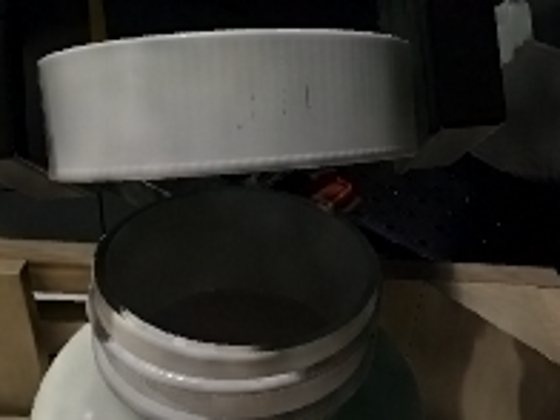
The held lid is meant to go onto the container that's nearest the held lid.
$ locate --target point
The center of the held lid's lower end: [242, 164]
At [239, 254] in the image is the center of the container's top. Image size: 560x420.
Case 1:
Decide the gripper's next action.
Swing the held lid's back end 7° right and 25° to the near side, pivoting on its leading end. Then slide it straight on.
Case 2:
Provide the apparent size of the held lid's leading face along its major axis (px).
374 px
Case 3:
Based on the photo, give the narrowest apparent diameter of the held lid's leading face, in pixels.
15 px
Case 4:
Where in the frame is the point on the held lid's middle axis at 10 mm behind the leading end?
[233, 72]
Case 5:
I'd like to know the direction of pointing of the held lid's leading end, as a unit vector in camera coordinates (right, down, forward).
[0.07, 0.98, 0.17]
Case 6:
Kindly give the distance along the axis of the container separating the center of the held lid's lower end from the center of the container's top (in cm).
1.26 cm
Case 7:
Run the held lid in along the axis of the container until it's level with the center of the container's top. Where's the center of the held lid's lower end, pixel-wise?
[239, 255]
